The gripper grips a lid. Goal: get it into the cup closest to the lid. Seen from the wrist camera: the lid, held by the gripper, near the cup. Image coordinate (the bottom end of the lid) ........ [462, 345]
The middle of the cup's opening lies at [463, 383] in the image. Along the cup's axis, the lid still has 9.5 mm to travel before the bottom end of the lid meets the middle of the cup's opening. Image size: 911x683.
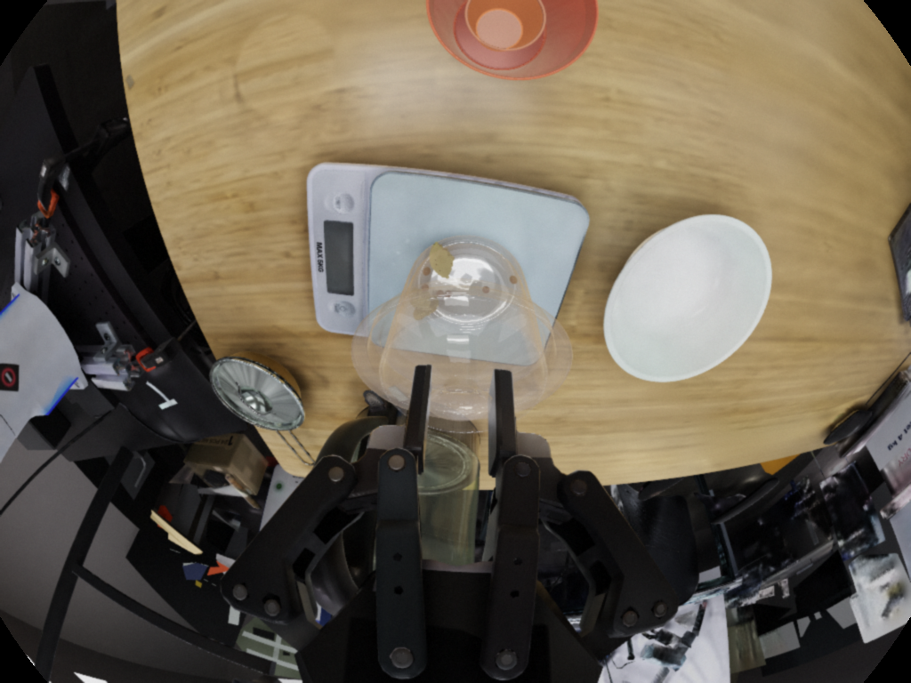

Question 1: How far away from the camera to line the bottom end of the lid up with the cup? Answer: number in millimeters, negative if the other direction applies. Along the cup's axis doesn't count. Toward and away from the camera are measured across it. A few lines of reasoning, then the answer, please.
Leading end at [462, 345], cup at [463, 383]
Gap along the axis ≈ 9.5 mm
Pushed straight in, it lands at [462, 331]
Its miss has a component of 51.3 px toward the camera
Scale that way ≈ 1.51 px/mm
Offset = 51.3 / 1.51 = 34.0 mm
Answer: +34.0

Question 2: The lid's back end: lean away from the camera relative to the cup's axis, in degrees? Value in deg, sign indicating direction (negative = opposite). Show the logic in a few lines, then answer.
If it were straight, the lid would be seen about 40° from end-on
It's seen about 53° from end-on
Its back end leans 53 - 40 = 13° away from the camera, so its leading end points toward the camera
Answer: +13
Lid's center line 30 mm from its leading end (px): [459, 405]
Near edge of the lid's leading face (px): [464, 277]
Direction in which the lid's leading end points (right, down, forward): [0.04, -0.79, 0.61]
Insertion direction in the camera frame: [0.04, -0.64, 0.77]
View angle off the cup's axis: 46°
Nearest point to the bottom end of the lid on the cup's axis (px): [462, 396]
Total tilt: 13°
